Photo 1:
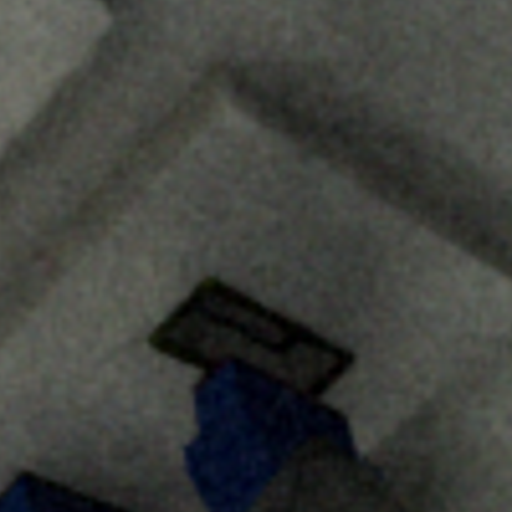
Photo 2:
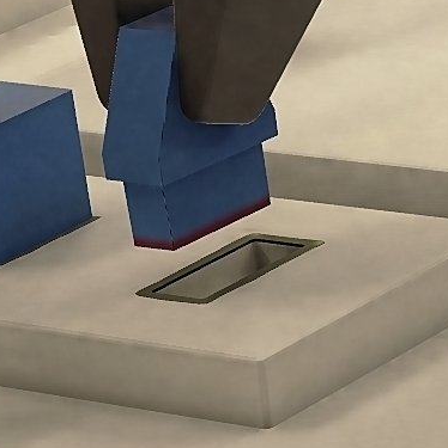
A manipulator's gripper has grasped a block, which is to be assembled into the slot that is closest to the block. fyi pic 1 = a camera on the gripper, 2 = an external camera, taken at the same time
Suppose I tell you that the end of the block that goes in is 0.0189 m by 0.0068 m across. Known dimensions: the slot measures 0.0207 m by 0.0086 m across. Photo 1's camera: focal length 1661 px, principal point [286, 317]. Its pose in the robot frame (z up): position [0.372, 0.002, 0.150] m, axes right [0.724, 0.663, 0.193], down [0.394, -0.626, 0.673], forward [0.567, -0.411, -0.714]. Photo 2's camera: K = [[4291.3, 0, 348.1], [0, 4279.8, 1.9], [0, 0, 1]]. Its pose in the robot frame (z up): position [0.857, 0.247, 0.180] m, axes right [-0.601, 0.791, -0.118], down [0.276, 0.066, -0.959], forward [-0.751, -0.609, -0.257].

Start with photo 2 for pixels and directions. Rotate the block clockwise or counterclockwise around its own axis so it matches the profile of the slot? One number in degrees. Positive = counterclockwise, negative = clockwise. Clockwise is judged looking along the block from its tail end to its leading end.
+1
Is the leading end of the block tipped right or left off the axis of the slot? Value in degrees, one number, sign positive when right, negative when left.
+1
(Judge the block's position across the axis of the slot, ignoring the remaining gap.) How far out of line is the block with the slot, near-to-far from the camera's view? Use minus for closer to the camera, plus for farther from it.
-0.7 mm
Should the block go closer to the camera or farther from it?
Farther
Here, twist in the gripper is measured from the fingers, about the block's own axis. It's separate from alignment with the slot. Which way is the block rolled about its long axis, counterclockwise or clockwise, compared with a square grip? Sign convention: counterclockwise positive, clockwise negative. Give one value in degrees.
0
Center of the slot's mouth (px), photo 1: [254, 350]
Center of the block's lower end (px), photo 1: [270, 401]
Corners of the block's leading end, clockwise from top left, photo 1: [190, 387], [229, 351], [346, 414], [308, 447]
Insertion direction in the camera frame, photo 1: [-0.19, -0.67, 0.71]
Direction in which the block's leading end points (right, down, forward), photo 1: [-0.18, -0.68, 0.71]
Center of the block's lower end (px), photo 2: [202, 225]
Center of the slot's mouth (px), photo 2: [228, 268]
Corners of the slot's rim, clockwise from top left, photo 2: [148, 292], [253, 238], [307, 244], [202, 299]
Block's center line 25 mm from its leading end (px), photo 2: [173, 29]
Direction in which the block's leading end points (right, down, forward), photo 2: [0.13, 0.96, 0.24]
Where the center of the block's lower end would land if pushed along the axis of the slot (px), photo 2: [209, 272]
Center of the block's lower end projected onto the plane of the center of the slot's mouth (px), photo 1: [260, 364]
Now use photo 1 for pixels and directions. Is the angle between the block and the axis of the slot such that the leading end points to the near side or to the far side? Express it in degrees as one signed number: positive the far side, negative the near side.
0
